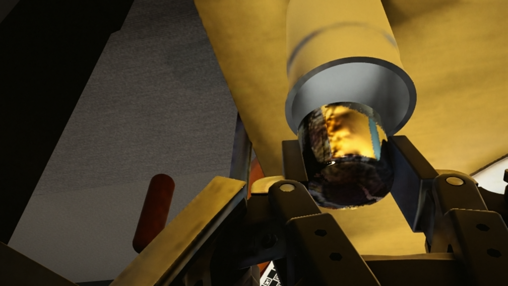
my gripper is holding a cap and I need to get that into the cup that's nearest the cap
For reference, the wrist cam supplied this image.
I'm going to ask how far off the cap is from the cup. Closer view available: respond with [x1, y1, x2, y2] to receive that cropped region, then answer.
[240, 10, 490, 260]
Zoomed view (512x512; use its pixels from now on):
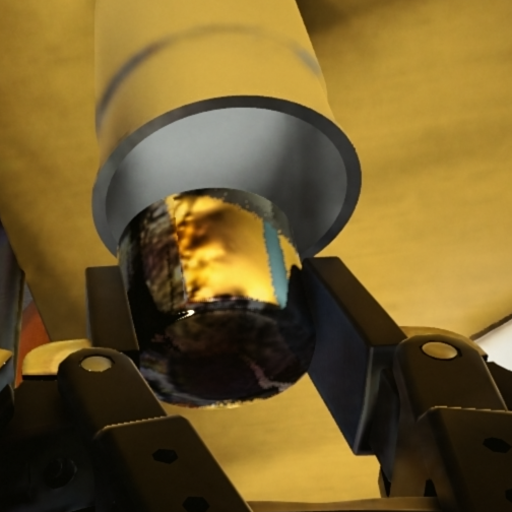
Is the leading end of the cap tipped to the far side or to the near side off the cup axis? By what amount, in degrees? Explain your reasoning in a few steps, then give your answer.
Leading end at [203, 246]
30 mm back along its center line: [218, 361]
If it were straight, that would be at [219, 359]
The difference has a component of 2.3 px to the far side
At about 3.02 px/mm, that's 2.3 / 3.02 = 0.8 mm
Its back end leans asin(0.8 / 30) = 2° that way, so its leading end points to the near side
Answer: near side, 2°
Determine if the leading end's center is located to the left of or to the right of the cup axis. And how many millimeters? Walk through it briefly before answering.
Leading end at [203, 246], cup at [222, 200]
Gap along the axis ≈ 9.4 mm
Pushed straight in, it lands at [199, 216]
Its miss has a component of 26.0 px left
Scale that way ≈ 4.62 px/mm
Offset = 26.0 / 4.62 = 5.6 mm
Answer: left, 5.6 mm
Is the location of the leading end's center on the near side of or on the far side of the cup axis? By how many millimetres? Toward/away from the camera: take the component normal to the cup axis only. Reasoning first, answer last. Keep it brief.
Leading end at [203, 246], cup at [222, 200]
Gap along the axis ≈ 9.4 mm
Pushed straight in, it lands at [199, 216]
Its miss has a component of 11.9 px to the far side
Scale that way ≈ 3.21 px/mm
Offset = 11.9 / 3.21 = 3.7 mm
Answer: far side, 3.7 mm
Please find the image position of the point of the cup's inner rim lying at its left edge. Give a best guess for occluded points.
[107, 220]
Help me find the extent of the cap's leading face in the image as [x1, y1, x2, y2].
[116, 184, 292, 300]
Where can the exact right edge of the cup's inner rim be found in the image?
[346, 179]
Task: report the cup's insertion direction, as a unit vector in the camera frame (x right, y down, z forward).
[0.03, -0.74, 0.67]
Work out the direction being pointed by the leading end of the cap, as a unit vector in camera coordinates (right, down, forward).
[0.04, -0.76, 0.65]
